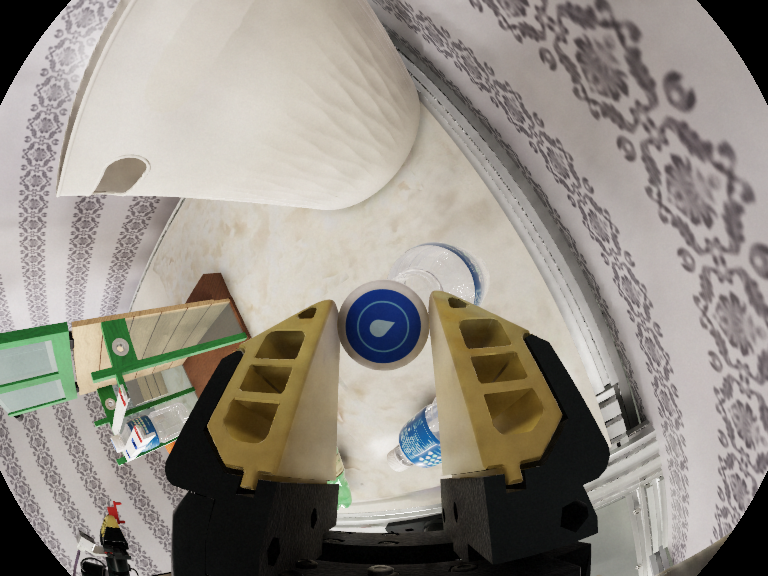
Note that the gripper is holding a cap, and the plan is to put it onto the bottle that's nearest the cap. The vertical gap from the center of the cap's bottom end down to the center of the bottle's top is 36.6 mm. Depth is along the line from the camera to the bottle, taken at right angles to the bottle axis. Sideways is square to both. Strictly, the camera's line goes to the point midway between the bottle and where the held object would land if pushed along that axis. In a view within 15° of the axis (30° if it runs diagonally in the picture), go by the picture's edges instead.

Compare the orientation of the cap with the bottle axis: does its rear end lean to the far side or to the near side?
Near side
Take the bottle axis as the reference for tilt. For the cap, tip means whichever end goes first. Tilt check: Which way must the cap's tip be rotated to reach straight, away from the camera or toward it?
The tip must be rotated 22° toward the camera.
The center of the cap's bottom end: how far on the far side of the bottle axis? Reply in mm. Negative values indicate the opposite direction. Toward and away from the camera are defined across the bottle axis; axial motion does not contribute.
-3
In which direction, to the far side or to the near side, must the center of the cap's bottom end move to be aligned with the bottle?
Far side
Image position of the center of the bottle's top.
(406, 301)
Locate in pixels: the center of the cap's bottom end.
(384, 320)
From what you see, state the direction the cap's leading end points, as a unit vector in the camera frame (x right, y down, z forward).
[0.03, -0.01, 1.00]
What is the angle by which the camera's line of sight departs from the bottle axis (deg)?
21 deg
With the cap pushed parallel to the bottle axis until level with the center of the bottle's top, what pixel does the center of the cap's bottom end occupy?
(414, 306)
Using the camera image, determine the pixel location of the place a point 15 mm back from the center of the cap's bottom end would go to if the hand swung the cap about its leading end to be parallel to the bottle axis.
(365, 329)
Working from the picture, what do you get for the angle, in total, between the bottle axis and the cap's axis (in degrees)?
22 deg
